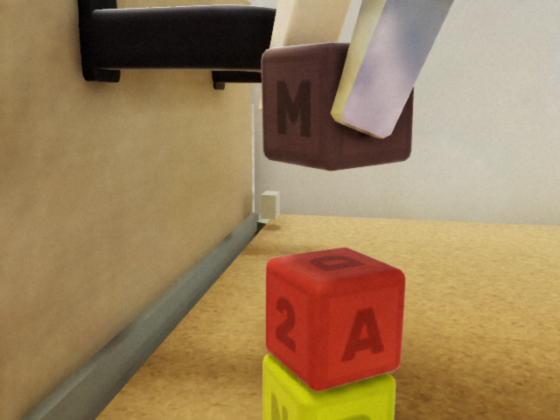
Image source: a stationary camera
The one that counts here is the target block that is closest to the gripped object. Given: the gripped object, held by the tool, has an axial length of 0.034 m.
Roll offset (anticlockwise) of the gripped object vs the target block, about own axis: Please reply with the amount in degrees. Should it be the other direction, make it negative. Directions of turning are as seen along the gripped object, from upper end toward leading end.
7
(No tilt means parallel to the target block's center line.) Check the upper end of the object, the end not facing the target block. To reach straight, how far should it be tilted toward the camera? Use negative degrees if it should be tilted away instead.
-2°
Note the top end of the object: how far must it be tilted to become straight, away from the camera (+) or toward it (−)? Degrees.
2°
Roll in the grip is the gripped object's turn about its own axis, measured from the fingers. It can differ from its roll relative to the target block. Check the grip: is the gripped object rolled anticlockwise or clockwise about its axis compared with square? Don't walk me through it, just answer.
Anticlockwise
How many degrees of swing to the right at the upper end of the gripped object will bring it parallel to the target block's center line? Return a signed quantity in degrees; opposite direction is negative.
1
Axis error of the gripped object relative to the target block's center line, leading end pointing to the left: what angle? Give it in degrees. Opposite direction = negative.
-1
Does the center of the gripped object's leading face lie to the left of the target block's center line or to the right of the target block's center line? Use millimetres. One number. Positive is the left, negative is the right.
0.3
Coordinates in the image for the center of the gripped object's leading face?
(335, 161)
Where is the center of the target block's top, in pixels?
(333, 262)
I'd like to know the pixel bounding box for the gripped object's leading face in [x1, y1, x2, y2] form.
[262, 152, 412, 173]
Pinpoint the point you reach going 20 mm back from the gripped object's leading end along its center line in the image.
(336, 95)
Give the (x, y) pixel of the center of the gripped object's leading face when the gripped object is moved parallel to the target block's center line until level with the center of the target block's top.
(333, 262)
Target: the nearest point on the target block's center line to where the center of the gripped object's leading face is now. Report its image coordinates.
(336, 161)
